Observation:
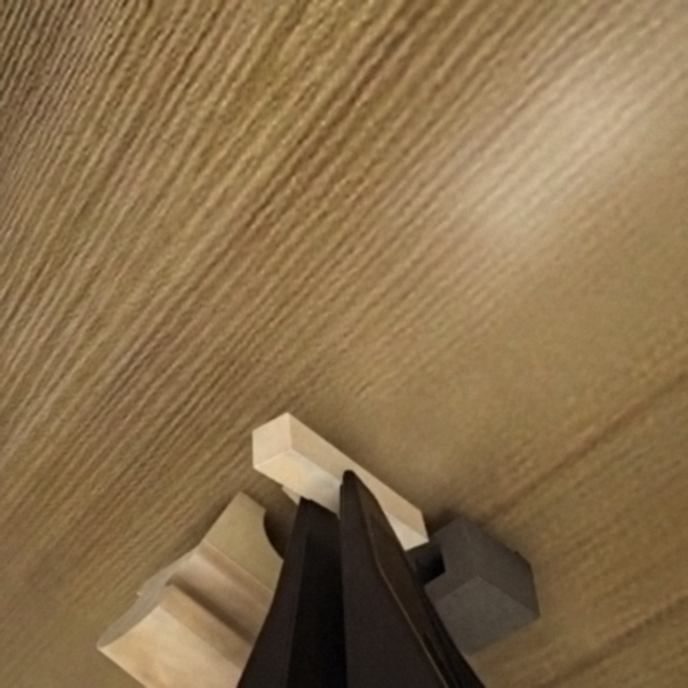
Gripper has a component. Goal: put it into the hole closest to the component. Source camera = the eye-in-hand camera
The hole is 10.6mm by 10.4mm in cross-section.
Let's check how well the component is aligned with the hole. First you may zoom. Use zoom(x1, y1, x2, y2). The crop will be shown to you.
zoom(350, 450, 510, 610)
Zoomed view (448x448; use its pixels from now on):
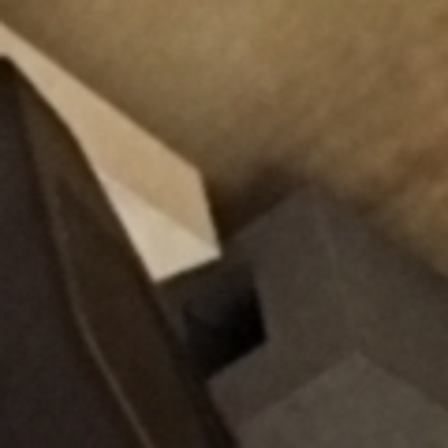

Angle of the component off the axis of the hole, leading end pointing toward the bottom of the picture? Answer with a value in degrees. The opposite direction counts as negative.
0

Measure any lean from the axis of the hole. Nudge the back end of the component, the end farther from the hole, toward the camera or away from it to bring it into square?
Away from it

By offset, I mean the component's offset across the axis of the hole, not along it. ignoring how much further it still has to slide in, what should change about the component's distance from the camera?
make it closer

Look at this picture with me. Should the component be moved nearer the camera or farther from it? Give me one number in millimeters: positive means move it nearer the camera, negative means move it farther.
+1.6 mm

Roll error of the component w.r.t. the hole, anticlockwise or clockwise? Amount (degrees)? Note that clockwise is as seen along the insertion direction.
5 degrees clockwise

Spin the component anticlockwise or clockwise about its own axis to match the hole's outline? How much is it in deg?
5 degrees anticlockwise
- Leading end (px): (170, 228)
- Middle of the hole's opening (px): (222, 321)
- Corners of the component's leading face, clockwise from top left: (120, 201), (198, 169), (222, 256), (140, 288)
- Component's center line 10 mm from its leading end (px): (129, 201)
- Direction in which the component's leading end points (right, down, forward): [0.52, 0.54, 0.67]

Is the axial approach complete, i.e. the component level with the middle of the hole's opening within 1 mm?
No
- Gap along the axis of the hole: 1.09 cm
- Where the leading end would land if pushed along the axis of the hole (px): (236, 272)
